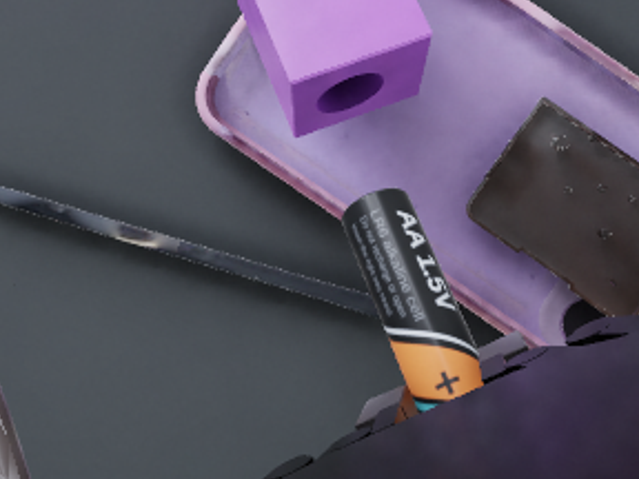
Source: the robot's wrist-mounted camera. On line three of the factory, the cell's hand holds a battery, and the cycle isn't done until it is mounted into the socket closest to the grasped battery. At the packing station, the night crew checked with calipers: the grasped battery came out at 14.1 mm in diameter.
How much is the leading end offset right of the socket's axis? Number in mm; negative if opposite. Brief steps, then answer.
Leading end at (373, 205), socket at (350, 93)
Gap along the axis ≈ 25.5 mm
Pushed straight in, it lands at (325, 94)
Its miss has a component of 23.4 px left
Scale that way ≈ 4.89 px/mm
Offset = 23.4 / 4.89 = 4.8 mm
=> -4.8
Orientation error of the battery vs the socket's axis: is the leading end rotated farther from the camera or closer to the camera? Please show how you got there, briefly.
If it were straight, the battery would be seen about 74° from end-on
It's seen about 65° from end-on
Its tail end leans 74 - 65 = 9° closer to the camera, so its leading end points farther from the camera
=> Farther
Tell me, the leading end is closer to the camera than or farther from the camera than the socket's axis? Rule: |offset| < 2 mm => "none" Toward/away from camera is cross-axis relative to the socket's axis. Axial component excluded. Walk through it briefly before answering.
Leading end at (373, 205), socket at (350, 93)
Gap along the axis ≈ 25.5 mm
Pushed straight in, it lands at (325, 94)
Its miss has a component of 8.7 px closer to the camera
Scale that way ≈ 1.92 px/mm
Offset = 8.7 / 1.92 = 4.5 mm
=> Closer
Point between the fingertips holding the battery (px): (462, 404)
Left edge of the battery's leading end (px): (340, 220)
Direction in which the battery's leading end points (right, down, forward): [-0.37, -0.83, 0.42]
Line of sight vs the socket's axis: 67°
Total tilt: 10°
